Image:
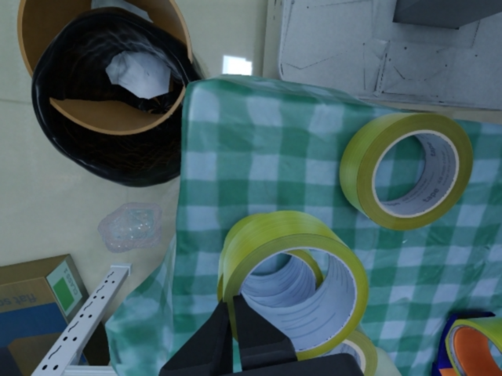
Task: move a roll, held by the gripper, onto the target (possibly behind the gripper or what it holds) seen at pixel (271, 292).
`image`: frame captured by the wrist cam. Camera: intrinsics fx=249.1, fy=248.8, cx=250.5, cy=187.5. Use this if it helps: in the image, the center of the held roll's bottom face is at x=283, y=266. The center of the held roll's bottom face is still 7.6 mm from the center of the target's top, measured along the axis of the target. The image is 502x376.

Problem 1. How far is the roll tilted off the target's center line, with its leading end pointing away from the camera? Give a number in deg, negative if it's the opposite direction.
2.7
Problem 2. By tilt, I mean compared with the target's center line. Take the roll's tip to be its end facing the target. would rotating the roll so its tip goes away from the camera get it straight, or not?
no
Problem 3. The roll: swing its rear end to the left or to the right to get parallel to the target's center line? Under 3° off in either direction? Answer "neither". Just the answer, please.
neither
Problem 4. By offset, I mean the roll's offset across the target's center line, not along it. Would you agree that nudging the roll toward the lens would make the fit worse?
Yes
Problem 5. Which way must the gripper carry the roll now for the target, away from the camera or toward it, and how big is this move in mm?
Away from the camera, 27.6 mm.
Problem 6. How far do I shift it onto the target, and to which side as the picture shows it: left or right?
14.9 mm to the left
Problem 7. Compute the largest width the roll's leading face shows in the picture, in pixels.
119
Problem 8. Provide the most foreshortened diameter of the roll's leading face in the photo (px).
103
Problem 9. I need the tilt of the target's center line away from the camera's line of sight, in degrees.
41.2
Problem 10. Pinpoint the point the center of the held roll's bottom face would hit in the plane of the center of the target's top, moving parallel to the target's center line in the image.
x=281, y=260
